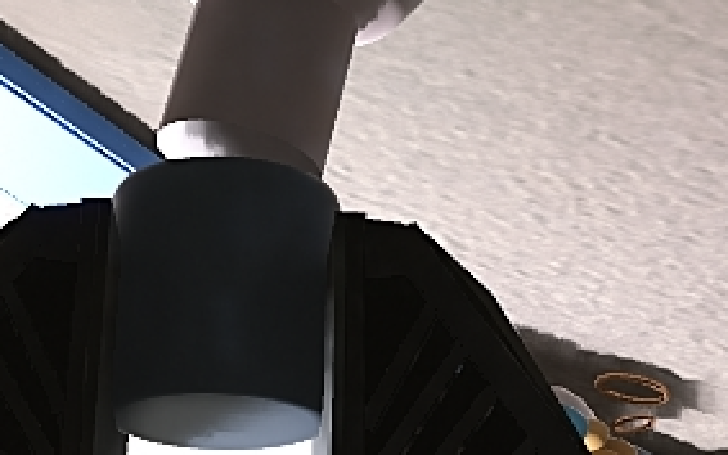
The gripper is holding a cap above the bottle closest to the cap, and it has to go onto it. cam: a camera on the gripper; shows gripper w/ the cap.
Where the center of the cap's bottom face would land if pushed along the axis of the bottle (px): (237, 156)
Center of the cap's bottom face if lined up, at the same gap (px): (228, 198)
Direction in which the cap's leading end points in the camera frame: [0.03, -0.85, 0.53]
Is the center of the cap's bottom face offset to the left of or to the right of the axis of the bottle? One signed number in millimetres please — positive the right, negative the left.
-0.2
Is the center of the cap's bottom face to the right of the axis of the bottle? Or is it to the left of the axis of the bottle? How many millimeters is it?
Left, 0.2 mm
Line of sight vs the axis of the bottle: 68°
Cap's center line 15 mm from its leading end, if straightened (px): (168, 415)
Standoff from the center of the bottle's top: 2.8 mm
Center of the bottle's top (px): (238, 159)
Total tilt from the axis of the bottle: 12°
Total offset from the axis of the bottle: 0.6 mm
